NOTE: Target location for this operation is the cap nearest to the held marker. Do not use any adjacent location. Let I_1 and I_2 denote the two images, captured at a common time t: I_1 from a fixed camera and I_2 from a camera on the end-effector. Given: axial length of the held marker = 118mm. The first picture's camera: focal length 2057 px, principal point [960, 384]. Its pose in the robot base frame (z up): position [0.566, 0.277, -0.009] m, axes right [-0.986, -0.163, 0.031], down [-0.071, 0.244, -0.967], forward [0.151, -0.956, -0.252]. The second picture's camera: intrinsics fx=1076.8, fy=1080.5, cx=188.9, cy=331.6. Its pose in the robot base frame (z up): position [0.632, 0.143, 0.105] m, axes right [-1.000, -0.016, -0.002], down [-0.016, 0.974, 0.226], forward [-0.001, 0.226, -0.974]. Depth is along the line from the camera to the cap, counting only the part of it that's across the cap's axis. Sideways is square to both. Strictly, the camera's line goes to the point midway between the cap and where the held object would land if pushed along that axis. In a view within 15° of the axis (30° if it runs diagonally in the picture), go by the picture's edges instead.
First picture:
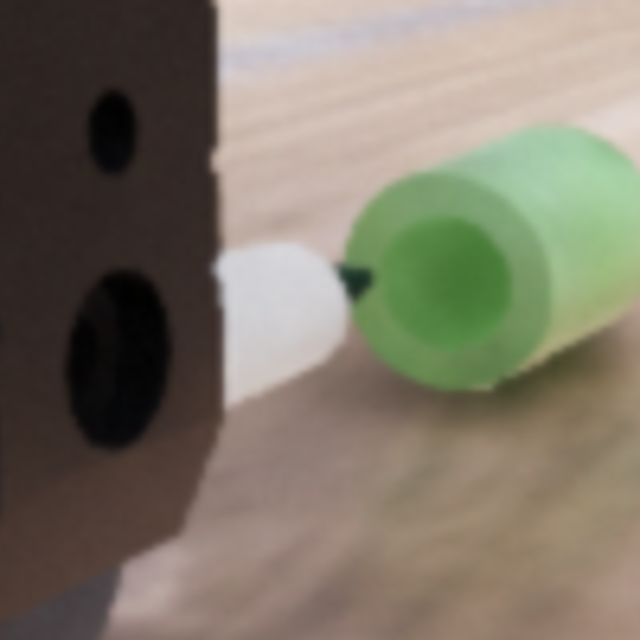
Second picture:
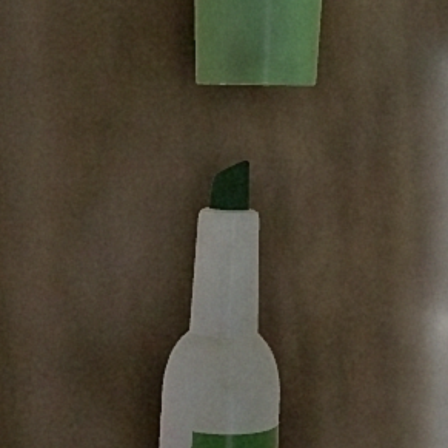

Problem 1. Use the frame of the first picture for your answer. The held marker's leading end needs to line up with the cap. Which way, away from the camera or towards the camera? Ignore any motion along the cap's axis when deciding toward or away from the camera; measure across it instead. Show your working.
The first picture: leading end at [354, 283], cap at [446, 282]
The second picture: leading end at [237, 159], cap at [255, 84]
Let g be the gap along the axis, d the offset away from the first picture's camera, and s the offset downward in the first picture
s ≈ -2.5 mm
In the first picture it looks 5.3 mm out along the axis: 0.44 g + 0.9 d + 0.02 s = 5.3
In the second picture it looks 9.6 mm out along the axis: 1.0 g = 9.6
Solving: g = 9.6 mm, d = 1.3 mm
=> Towards
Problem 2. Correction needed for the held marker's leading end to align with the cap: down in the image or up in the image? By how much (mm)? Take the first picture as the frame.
Down, 2.5 mm
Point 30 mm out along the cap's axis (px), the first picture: [230, 385]
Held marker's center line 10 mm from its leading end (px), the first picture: [277, 307]
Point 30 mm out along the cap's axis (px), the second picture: [249, 309]
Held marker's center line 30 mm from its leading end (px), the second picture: [227, 383]
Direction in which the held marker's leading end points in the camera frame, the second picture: [0.04, -0.98, -0.18]
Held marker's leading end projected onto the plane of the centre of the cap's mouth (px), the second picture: [239, 84]
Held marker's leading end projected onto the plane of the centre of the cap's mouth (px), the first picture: [415, 256]
